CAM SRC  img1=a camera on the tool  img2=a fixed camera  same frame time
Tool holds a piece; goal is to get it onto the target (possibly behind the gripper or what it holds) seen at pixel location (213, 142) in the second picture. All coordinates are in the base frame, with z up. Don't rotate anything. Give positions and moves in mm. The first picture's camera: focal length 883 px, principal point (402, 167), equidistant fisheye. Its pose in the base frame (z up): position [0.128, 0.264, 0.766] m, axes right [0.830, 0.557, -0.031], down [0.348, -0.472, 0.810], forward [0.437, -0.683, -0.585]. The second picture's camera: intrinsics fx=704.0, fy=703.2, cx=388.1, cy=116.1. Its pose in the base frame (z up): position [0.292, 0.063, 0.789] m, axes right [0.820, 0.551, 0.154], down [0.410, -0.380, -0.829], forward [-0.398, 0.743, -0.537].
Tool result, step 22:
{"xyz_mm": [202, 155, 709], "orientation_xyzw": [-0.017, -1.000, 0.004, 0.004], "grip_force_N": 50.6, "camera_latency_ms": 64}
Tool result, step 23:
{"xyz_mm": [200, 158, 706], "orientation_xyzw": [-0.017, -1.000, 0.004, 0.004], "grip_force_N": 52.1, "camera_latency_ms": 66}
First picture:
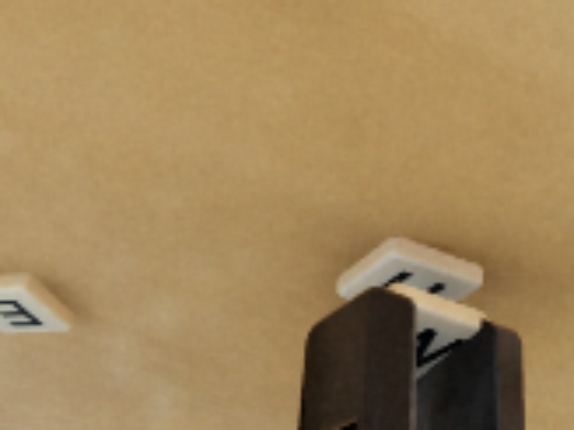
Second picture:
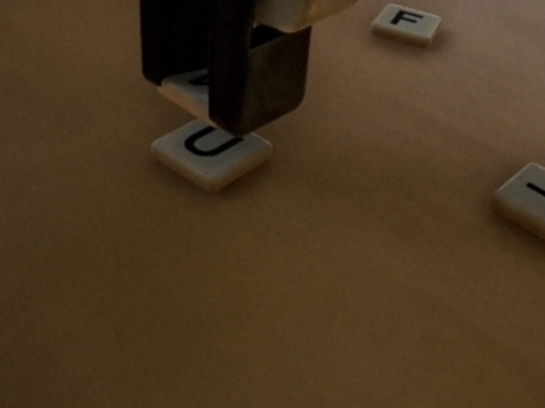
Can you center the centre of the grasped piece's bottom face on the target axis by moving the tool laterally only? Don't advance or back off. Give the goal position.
[202, 155, 706]

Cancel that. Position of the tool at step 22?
[202, 155, 709]

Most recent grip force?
52.1 N

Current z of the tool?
706

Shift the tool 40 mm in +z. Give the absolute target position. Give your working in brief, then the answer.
Now at [200, 158, 706]
Move by [0, 0, 40]
x: 200 + 0 = 200
y: 158 + 0 = 158
z: 706 + 40 = 746
Answer: [200, 158, 746]
